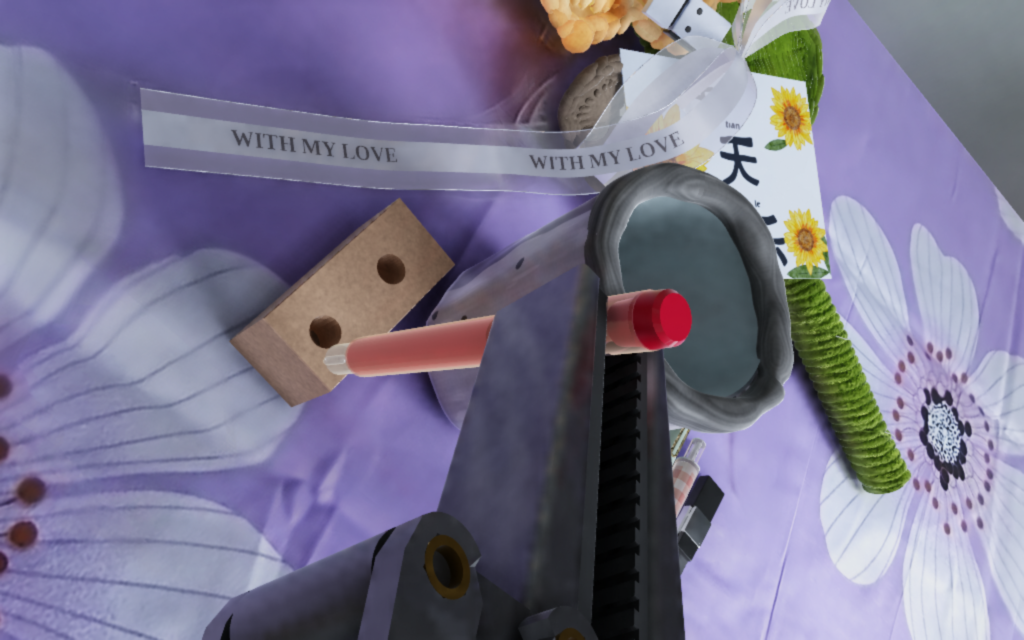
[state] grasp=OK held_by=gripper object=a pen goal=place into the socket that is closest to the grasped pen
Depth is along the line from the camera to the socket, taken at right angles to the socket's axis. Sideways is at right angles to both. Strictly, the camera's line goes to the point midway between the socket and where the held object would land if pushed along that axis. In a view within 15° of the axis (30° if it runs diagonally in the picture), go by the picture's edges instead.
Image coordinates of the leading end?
[325, 361]
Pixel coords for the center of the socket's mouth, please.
[325, 331]
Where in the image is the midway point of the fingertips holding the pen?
[577, 342]
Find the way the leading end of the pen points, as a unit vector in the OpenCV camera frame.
[-0.63, 0.10, 0.77]
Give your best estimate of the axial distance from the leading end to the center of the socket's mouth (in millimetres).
2.5 mm
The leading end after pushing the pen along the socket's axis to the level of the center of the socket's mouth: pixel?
[322, 362]
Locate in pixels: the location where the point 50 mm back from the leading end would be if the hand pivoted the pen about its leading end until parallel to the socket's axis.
[413, 319]
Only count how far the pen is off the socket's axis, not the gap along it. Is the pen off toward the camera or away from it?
toward
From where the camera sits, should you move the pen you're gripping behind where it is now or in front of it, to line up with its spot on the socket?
Behind
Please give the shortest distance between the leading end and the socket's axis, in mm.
8.9 mm
